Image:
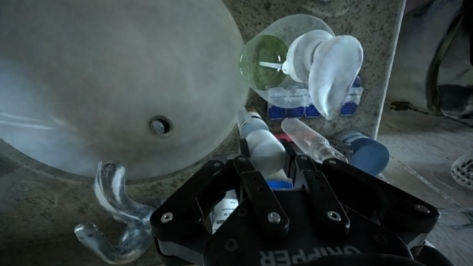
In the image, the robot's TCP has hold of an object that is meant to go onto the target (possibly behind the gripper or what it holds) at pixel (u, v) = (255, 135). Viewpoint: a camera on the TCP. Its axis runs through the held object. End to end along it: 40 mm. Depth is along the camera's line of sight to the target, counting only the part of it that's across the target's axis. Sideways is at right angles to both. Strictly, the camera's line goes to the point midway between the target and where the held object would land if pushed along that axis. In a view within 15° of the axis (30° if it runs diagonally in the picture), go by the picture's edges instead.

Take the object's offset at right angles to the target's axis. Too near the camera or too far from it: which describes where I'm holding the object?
Too far from it.

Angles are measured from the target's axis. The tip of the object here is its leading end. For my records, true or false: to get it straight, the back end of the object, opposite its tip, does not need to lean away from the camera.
False
